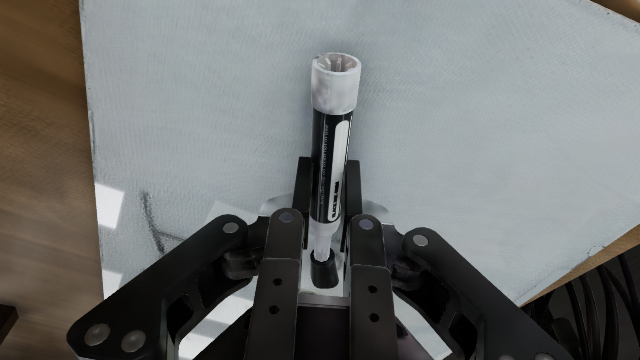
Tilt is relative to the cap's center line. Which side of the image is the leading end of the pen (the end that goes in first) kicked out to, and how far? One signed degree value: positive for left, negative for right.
5.8°
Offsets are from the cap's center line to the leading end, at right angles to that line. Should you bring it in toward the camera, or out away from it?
Out away from it
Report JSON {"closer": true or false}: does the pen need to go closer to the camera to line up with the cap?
{"closer": false}
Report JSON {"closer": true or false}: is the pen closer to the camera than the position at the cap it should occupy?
{"closer": true}
